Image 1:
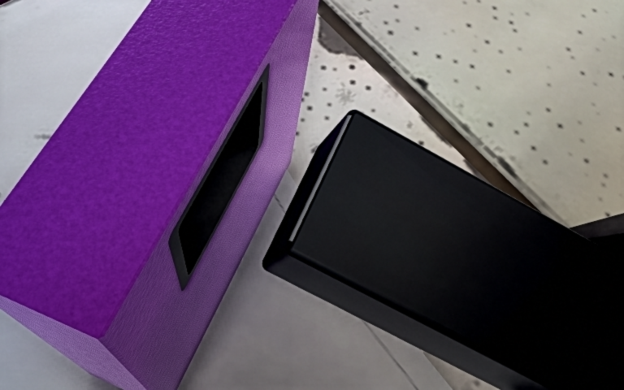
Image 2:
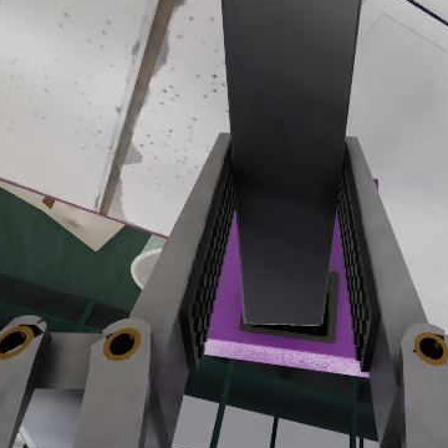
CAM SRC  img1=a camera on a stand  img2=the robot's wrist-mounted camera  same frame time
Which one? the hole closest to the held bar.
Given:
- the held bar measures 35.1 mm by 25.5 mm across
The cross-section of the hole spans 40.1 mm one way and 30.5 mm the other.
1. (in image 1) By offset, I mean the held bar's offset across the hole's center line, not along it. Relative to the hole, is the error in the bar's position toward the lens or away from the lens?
Toward the lens
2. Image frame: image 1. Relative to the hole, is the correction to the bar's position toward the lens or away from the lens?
Away from the lens
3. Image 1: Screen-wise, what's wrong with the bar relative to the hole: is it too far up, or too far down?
It's too far up on the screen.
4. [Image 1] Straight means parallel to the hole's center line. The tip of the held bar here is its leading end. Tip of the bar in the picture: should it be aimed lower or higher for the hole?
lower
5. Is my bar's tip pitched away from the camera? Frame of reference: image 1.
No.
